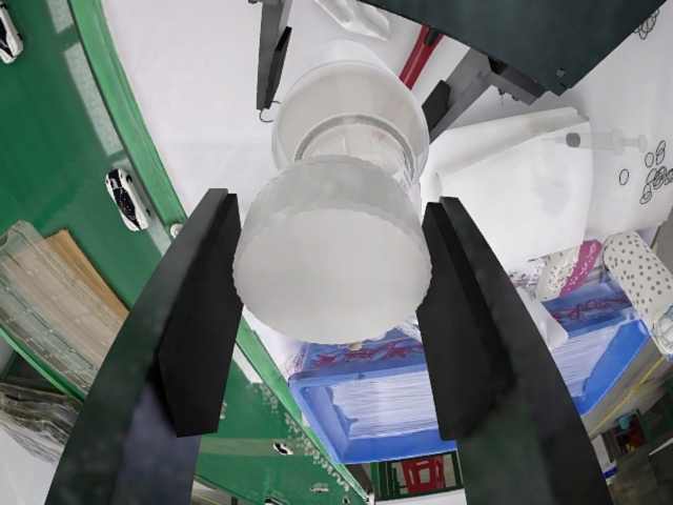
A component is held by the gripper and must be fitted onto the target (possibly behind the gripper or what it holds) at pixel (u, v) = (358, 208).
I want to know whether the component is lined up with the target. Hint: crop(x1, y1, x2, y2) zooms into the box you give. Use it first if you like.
crop(120, 70, 460, 410)
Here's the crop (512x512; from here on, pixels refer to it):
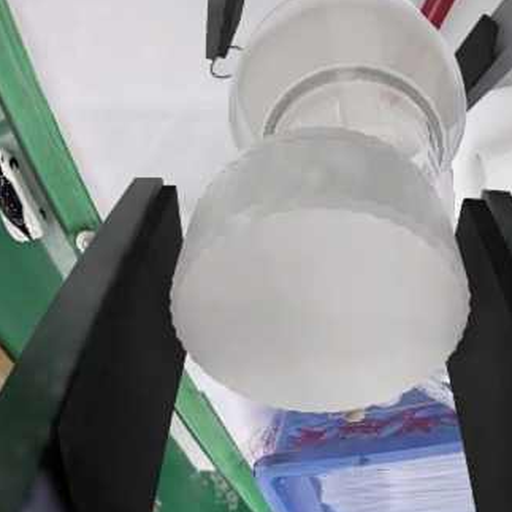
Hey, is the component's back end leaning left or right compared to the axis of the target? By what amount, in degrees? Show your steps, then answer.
Leading end at [319, 241]
10 mm back along its center line: [319, 285]
If it were straight, that would be at [320, 284]
The difference has a component of 0.1 px left
At about 7.32 px/mm, that's 0.1 / 7.32 = 0.0 mm
Its back end leans asin(0.0 / 10) = 0° that way
Answer: 0°
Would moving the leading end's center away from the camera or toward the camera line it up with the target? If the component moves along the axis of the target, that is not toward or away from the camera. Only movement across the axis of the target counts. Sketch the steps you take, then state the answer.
Leading end at [319, 241], target at [359, 207]
Gap along the axis ≈ 16.8 mm
Pushed straight on, it lands at [319, 186]
Its miss has a component of 23.8 px toward the camera
Scale that way ≈ 4.73 px/mm
Offset = 23.8 / 4.73 = 5.0 mm
Answer: Away
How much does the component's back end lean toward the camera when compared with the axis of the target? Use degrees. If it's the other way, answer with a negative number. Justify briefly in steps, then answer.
Leading end at [319, 241]
10 mm back along its center line: [319, 285]
If it were straight, that would be at [320, 284]
The difference has a component of 0.6 px away from the camera
At about 5.55 px/mm, that's 0.6 / 5.55 = 0.1 mm
Its back end leans asin(0.1 / 10) = 1° that way, so its leading end points toward the camera
Answer: -1
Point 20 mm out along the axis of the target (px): [367, 277]
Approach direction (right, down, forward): [-0.01, -0.64, 0.77]
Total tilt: 1°
